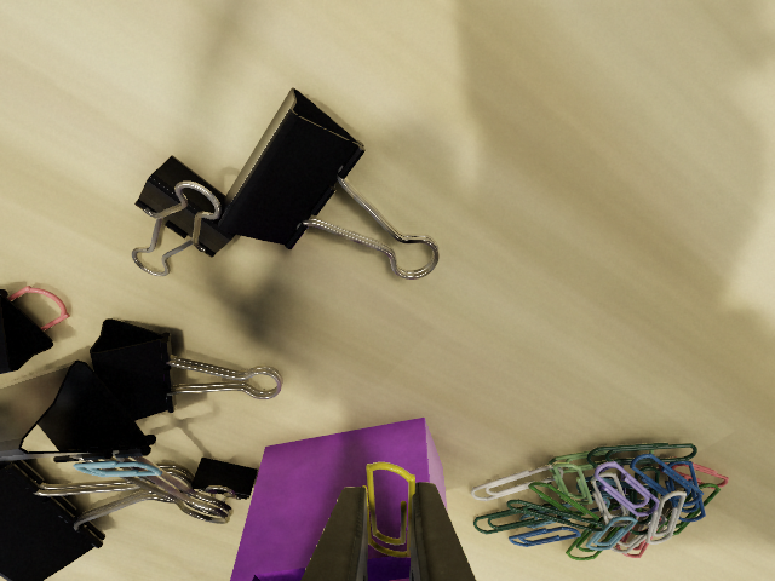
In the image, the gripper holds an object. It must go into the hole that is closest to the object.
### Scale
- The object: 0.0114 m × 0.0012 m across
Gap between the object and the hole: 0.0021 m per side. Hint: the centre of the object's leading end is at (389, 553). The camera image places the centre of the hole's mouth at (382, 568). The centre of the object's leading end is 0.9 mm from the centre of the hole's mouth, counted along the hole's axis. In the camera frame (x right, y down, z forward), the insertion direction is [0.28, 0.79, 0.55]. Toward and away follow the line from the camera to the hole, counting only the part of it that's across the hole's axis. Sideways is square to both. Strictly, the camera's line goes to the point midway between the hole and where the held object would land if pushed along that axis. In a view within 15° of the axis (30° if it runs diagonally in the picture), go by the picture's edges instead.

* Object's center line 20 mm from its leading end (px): (388, 516)
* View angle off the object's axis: 20 deg
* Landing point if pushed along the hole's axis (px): (390, 555)
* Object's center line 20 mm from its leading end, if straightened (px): (364, 510)
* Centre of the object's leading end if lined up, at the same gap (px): (381, 567)
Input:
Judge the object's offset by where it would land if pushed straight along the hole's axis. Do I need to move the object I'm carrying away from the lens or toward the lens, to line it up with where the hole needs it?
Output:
I need to move it toward the lens.
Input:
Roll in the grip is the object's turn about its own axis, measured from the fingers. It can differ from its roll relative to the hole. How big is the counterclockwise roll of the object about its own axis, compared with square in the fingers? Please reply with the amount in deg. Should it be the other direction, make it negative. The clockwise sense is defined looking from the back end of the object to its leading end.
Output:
-17
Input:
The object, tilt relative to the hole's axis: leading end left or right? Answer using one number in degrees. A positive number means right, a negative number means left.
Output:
-10
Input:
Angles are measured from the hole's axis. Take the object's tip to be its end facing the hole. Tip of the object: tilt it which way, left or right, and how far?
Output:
10° to the right
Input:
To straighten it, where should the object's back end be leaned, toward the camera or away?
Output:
It should be leaned away from the camera.
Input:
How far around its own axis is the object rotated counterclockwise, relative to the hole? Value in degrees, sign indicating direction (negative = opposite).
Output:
-17
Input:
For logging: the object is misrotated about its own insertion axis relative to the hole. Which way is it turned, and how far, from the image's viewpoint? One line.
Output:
clockwise 17 degrees
